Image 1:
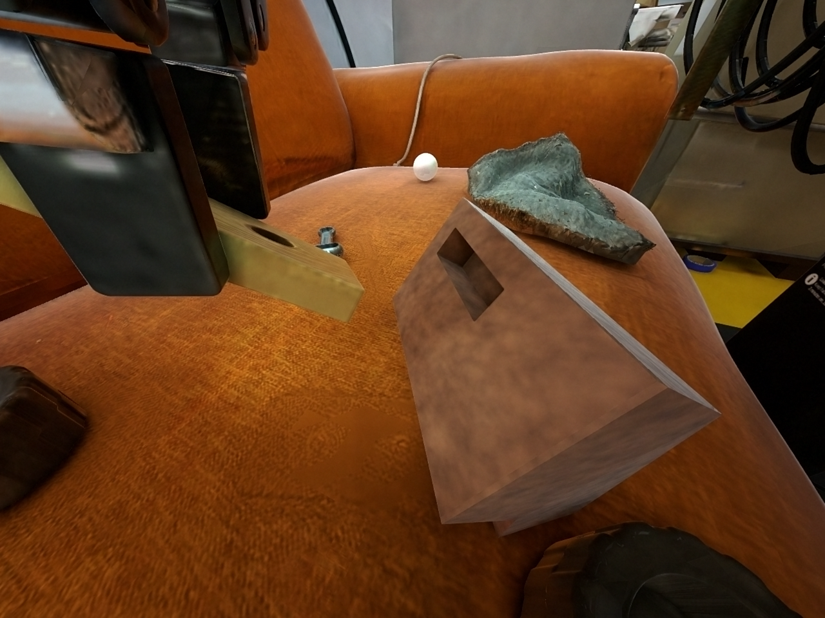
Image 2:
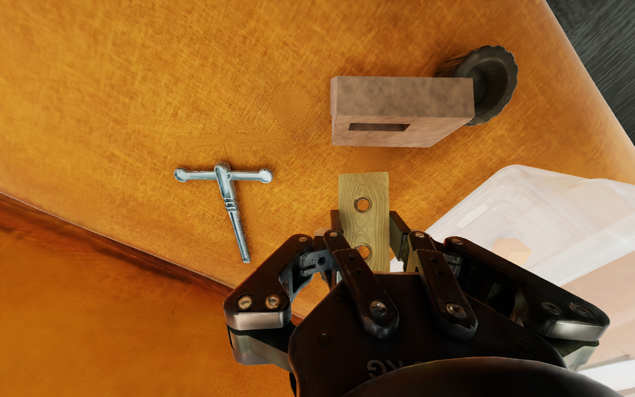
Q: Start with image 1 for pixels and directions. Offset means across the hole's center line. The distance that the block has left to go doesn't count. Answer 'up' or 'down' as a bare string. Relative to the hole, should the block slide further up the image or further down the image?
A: up
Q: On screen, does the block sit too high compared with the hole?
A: No
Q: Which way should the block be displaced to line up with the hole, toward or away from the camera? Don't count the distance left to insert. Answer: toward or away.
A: toward
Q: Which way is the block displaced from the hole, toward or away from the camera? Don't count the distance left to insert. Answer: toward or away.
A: away
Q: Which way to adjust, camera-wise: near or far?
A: Near.
